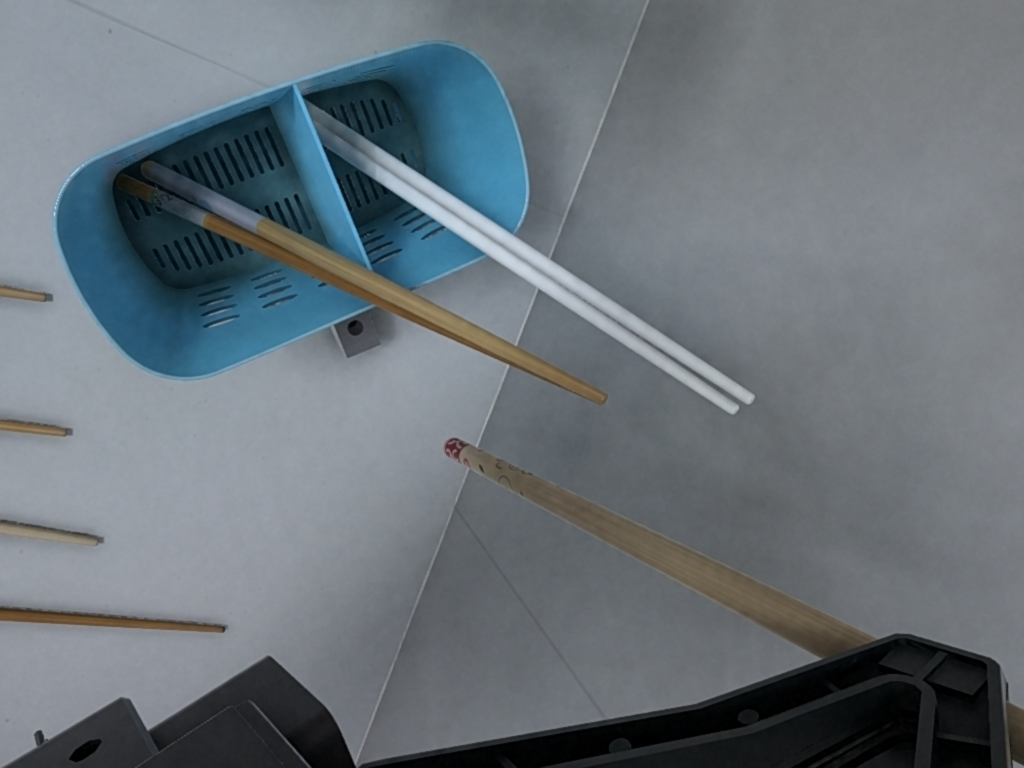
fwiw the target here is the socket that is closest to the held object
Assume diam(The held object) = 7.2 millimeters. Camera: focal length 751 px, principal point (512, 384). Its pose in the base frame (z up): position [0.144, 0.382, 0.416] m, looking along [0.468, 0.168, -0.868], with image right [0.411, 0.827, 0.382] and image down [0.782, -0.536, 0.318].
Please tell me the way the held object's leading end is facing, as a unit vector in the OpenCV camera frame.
[-0.45, -0.12, 0.89]

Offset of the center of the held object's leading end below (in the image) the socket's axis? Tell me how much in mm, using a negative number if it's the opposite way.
2.7

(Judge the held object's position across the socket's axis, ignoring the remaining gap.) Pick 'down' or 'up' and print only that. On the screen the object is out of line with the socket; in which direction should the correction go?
up

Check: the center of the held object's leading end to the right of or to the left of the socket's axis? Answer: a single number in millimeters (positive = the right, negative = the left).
2.2

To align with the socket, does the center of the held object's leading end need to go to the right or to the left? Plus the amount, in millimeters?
Left, 2.2 mm

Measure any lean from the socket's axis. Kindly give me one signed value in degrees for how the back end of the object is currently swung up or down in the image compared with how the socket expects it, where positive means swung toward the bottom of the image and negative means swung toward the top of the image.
-11°

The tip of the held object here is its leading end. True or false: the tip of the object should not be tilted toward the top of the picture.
False

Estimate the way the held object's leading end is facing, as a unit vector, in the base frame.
[0.14, -0.16, -0.98]

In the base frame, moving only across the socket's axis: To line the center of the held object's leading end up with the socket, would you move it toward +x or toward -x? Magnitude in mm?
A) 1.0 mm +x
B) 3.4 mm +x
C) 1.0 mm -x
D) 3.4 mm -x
D

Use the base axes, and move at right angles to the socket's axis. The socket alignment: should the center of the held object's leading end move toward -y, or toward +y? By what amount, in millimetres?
-y, 0.8 mm

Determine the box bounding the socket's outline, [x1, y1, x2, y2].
[347, 320, 363, 335]

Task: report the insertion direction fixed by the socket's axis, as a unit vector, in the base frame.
[0.00, 0.00, -1.00]

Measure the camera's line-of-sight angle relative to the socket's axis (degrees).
19°

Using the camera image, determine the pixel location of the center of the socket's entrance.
(355, 327)

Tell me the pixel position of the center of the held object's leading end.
(451, 447)

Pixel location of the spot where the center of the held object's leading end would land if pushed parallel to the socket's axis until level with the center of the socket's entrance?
(360, 332)

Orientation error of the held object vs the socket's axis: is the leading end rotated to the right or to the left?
Left

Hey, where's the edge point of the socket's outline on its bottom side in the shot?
(356, 335)

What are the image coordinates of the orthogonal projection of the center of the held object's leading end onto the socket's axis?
(445, 441)
